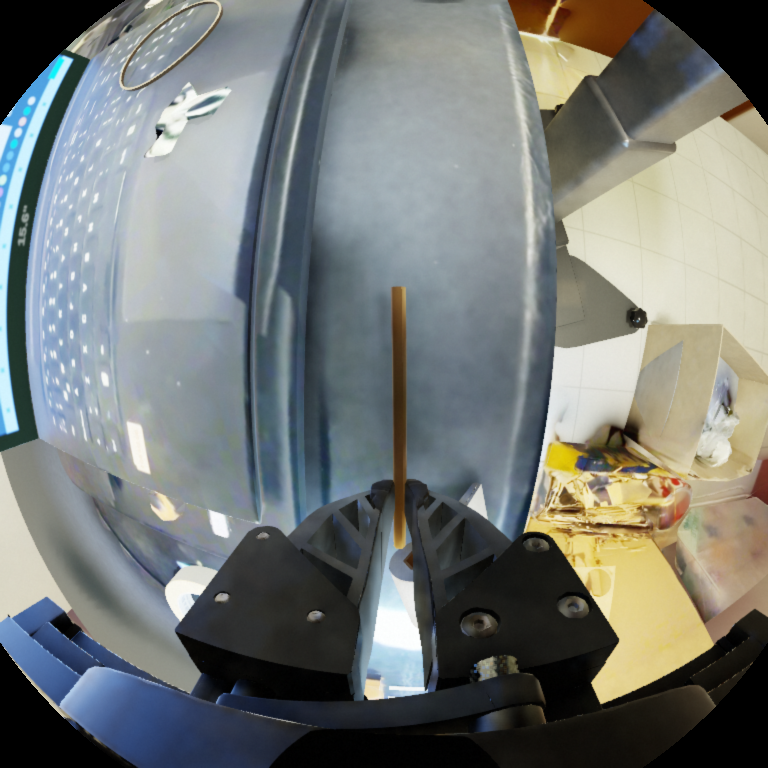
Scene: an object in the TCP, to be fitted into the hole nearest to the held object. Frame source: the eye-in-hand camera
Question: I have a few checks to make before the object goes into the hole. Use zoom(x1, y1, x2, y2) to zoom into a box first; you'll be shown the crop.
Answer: zoom(340, 480, 440, 580)
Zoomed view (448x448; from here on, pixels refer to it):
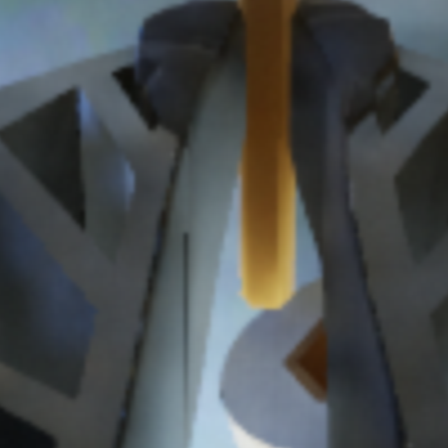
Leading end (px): [266, 294]
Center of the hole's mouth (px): [357, 354]
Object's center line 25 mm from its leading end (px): [267, 66]
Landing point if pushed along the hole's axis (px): [274, 315]
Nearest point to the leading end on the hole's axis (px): [350, 331]
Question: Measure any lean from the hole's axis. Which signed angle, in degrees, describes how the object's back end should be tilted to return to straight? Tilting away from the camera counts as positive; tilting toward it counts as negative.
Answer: +3°
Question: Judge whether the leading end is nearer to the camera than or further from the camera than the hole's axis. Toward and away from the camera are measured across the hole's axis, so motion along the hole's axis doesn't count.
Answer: Further
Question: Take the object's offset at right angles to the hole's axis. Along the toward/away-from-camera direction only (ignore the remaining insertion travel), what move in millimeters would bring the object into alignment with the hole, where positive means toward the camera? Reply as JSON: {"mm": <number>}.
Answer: {"mm": 8.9}
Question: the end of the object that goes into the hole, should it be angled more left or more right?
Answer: right
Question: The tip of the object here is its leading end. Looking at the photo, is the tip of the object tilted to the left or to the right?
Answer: To the left.
